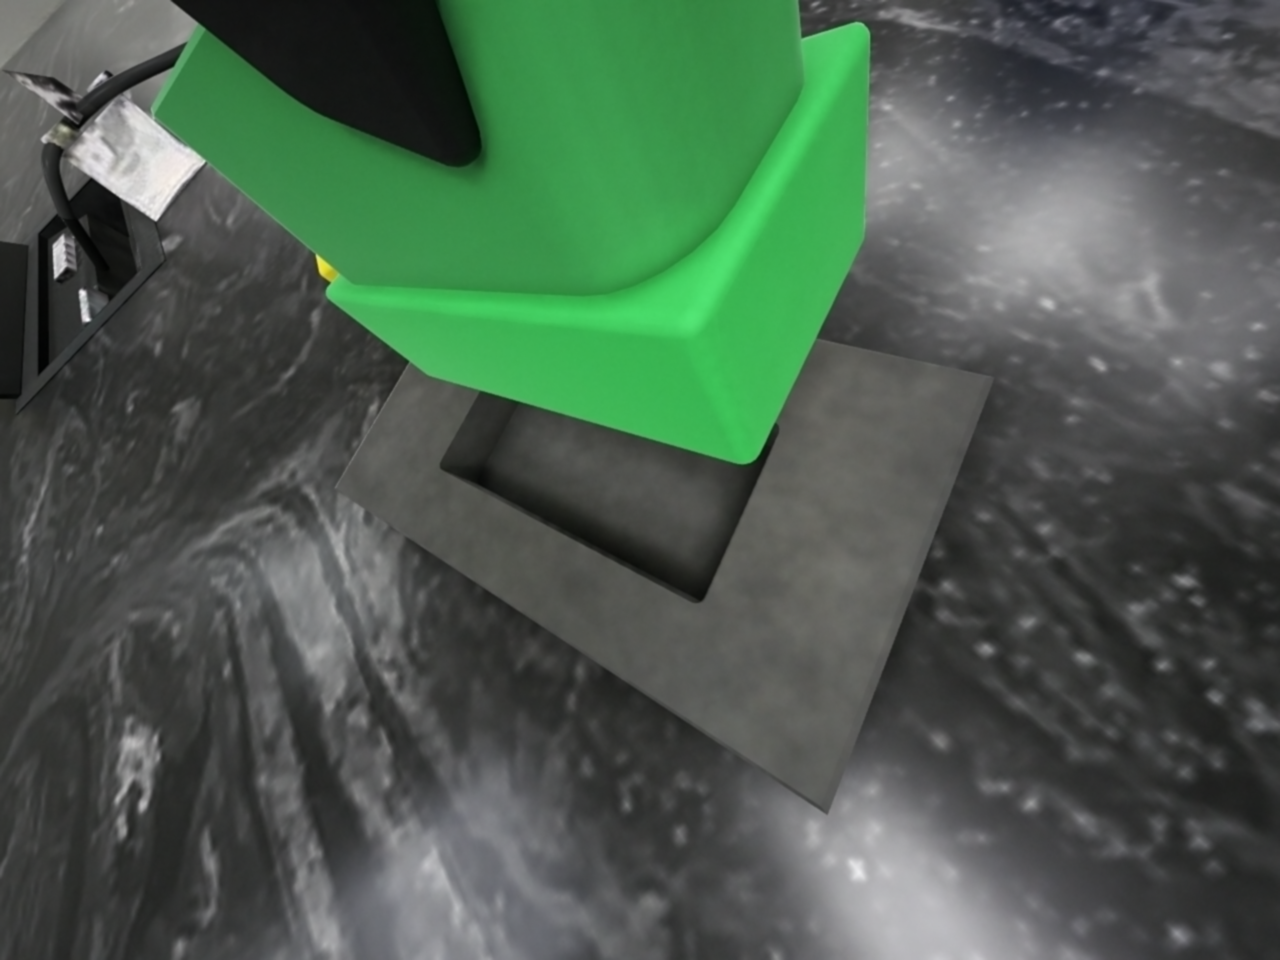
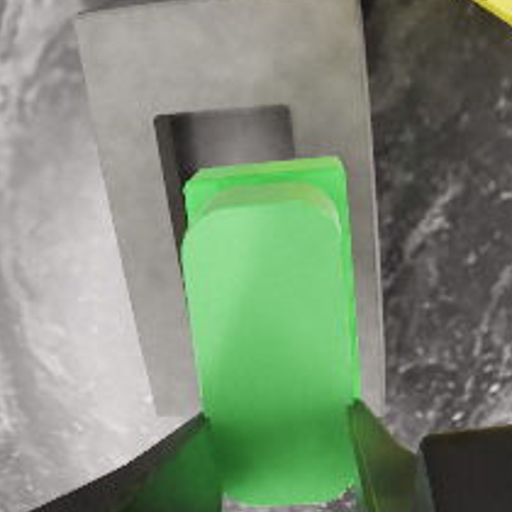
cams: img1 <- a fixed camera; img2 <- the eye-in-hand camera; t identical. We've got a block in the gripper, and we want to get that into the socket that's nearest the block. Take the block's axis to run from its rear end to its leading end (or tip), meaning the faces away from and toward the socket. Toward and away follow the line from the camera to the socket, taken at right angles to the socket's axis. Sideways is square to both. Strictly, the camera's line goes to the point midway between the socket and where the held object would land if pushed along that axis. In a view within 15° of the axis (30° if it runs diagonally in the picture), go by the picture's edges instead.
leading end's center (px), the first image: (595, 320)
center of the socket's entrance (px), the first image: (587, 448)
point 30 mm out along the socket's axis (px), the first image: (491, 370)
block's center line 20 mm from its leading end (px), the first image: (502, 181)
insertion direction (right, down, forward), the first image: [0.31, 0.28, 0.91]
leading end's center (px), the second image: (282, 300)
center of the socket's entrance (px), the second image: (237, 234)
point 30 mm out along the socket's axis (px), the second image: (212, 290)
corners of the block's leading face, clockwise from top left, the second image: (197, 169), (339, 155), (359, 419), (230, 427)
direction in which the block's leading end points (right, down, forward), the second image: [0.07, -0.28, 0.96]
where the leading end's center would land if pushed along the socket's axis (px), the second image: (294, 254)
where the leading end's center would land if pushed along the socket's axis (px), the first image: (644, 396)
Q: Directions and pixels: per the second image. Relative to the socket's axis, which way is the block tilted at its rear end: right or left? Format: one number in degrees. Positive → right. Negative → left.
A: +1
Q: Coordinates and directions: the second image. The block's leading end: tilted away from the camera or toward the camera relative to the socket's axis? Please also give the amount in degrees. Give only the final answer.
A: away, 12°
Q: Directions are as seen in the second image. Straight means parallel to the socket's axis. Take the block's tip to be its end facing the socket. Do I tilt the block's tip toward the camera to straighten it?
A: Yes.
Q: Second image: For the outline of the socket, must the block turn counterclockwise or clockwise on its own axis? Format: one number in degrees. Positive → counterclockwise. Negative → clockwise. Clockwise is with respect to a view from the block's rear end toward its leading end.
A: 0
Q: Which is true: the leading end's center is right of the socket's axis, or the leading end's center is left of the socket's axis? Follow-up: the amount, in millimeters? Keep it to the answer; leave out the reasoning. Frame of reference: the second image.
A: right, 15 mm
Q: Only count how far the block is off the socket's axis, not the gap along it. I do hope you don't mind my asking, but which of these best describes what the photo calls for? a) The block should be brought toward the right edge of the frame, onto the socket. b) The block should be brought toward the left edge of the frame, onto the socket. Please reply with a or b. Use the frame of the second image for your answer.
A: b
